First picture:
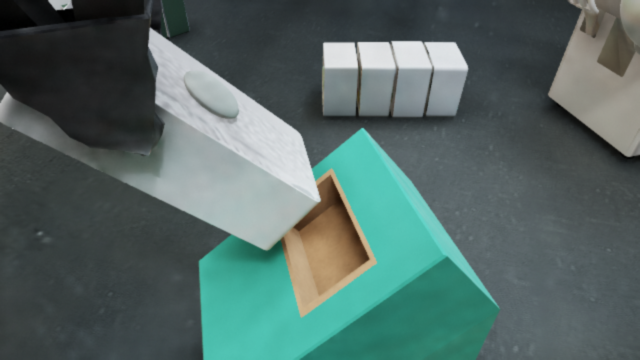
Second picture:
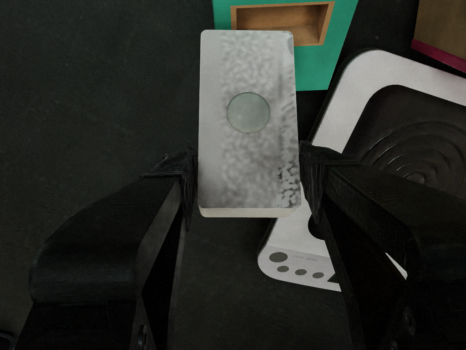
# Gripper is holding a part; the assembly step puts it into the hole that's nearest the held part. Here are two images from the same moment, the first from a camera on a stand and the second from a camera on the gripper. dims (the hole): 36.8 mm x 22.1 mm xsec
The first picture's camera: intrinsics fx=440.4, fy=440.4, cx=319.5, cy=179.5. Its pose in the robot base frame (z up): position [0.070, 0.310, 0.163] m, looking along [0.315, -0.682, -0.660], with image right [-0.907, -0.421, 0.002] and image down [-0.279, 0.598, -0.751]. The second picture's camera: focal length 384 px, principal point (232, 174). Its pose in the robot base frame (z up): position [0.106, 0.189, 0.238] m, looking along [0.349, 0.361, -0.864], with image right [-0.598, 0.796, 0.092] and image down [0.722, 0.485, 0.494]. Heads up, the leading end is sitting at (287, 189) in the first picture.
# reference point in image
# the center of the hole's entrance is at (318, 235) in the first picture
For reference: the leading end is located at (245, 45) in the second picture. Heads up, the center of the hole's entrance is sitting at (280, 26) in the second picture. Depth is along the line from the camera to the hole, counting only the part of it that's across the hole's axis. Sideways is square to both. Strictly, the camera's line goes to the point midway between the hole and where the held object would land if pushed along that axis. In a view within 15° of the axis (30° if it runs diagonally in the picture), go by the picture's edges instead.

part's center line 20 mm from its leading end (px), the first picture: (233, 156)
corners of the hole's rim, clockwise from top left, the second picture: (236, 8), (328, 4), (318, 43), (236, 46)
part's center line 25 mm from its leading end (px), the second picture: (245, 100)
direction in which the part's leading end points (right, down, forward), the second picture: [0.00, -0.97, 0.25]
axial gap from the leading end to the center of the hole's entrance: 8.6 mm
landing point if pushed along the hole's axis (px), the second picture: (244, 29)
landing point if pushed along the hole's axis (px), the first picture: (304, 203)

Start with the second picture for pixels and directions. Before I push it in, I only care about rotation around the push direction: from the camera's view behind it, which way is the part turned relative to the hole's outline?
Clockwise

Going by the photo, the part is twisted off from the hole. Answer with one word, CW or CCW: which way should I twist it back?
CCW

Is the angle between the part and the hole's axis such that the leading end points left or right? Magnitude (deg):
3° right

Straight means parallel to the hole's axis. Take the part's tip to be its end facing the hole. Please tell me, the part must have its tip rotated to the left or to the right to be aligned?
To the left.

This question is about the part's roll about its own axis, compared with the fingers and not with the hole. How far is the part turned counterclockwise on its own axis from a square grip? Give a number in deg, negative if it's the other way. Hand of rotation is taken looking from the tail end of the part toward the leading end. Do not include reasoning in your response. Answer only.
-1

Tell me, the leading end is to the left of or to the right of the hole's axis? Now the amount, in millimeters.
15.1 mm left

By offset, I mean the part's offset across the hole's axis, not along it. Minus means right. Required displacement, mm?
-15.1 mm

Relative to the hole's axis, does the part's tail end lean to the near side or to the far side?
far side

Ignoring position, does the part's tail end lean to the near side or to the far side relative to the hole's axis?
far side

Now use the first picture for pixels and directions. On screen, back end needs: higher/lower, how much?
Higher, 7°

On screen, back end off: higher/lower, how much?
Lower, 7°
